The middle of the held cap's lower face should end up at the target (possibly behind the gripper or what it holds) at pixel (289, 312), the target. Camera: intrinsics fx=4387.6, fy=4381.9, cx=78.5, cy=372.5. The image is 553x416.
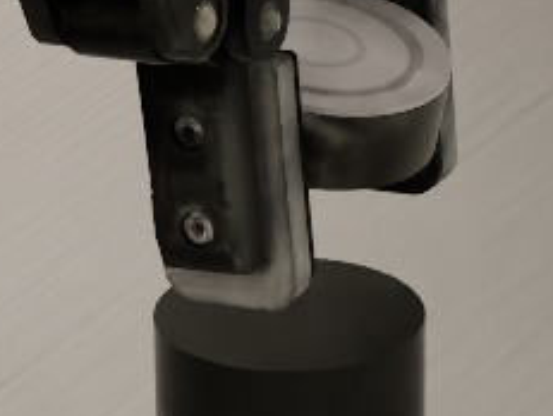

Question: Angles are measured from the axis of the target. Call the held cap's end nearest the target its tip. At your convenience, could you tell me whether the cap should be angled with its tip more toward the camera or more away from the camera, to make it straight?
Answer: Toward
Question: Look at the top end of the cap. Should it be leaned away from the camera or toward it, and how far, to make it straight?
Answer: Away from the camera, 6 degrees
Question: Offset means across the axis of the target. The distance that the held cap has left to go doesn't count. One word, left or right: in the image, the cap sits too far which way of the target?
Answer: right
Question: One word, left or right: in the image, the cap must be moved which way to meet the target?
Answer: left
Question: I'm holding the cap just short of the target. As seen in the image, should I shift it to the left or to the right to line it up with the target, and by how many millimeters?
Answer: To the left, 1.6 mm
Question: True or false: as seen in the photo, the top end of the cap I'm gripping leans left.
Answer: False
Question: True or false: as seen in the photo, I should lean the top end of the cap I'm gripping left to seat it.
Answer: True
